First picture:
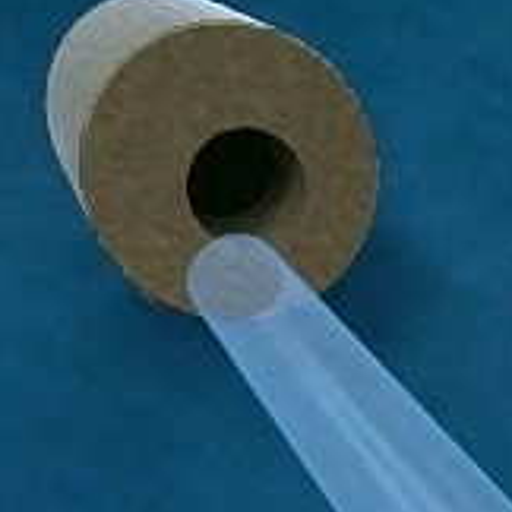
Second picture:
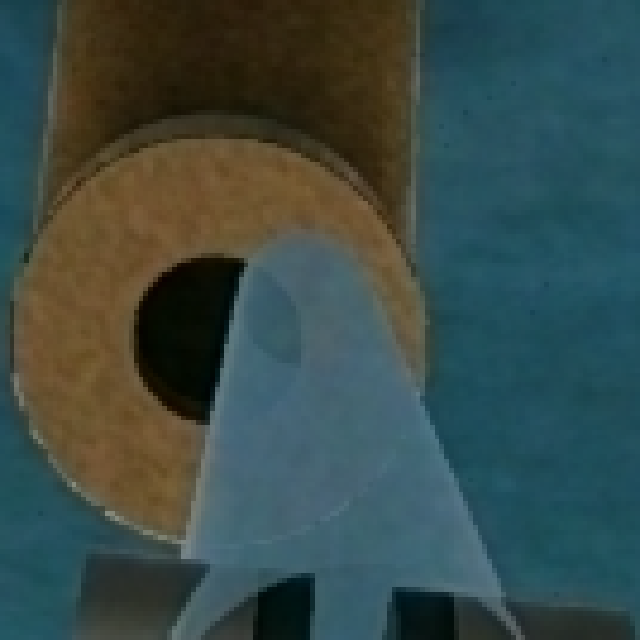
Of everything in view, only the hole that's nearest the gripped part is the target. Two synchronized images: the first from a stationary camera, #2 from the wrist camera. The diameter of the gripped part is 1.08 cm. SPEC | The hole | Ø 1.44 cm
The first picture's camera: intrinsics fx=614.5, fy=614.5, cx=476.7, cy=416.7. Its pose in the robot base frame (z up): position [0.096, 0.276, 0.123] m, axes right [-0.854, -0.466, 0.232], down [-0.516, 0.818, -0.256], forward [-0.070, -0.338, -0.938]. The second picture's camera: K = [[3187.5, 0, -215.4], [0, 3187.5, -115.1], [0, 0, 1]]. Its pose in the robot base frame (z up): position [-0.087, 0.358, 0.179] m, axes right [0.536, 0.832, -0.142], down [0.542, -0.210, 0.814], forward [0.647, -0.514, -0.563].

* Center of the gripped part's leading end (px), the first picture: (237, 279)
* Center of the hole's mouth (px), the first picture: (250, 191)
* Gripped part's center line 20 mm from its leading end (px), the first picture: (311, 371)
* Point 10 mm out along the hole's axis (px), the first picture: (279, 219)
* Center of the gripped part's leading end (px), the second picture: (305, 299)
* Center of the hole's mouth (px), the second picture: (216, 340)
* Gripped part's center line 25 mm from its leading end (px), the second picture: (307, 322)
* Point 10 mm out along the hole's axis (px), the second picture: (216, 356)
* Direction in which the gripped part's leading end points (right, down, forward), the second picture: [0.15, 0.06, 0.99]
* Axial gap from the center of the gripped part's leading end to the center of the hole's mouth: 9 mm
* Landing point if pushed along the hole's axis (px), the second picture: (302, 286)
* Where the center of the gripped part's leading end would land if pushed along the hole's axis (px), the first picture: (213, 250)
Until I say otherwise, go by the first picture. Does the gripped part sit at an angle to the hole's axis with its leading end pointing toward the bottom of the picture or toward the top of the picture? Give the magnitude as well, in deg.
Up, 3°
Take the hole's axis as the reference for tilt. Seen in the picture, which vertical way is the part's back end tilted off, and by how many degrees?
Down, 3°
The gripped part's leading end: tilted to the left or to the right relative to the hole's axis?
Left
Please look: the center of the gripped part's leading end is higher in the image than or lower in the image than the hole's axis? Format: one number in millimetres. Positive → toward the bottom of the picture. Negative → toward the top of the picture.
6
